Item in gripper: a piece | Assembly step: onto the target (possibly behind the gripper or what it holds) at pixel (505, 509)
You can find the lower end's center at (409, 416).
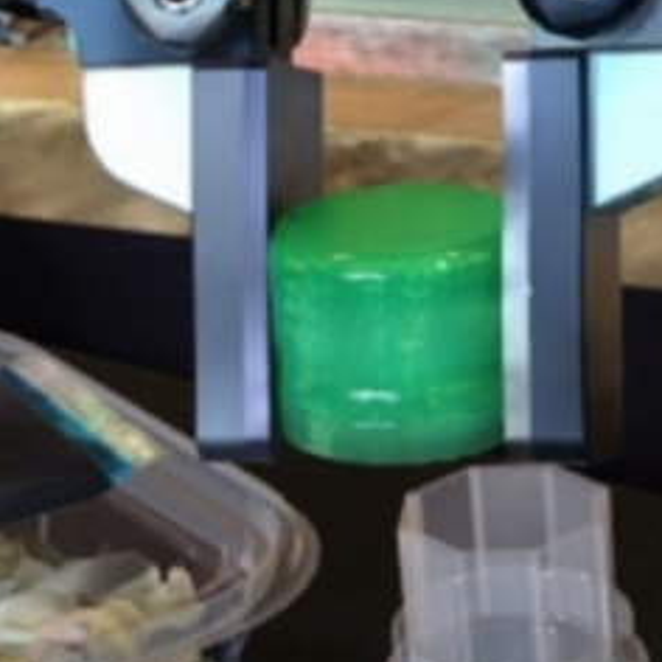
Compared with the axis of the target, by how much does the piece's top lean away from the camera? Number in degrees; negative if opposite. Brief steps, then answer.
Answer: Lower end at (409, 416)
10 mm back along its center line: (403, 317)
If it were straight, that would be at (400, 320)
The difference has a component of 2.8 px away from the camera
At about 4.22 px/mm, that's 2.8 / 4.22 = 0.7 mm
Its top leans asin(0.7 / 10) = 4° that way, so its lower end points towards the camera
So: 4
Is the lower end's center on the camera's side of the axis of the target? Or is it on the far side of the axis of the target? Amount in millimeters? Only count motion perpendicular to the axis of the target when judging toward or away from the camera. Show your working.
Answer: Lower end at (409, 416), target at (505, 509)
Gap along the axis ≈ 7.7 mm
Pushed straight on, it lands at (416, 489)
Its miss has a component of 27.4 px away from the camera
Scale that way ≈ 4.64 px/mm
Offset = 27.4 / 4.64 = 5.9 mm
So: far side, 5.9 mm
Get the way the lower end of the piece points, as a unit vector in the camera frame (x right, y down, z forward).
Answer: [0.09, 0.92, 0.39]
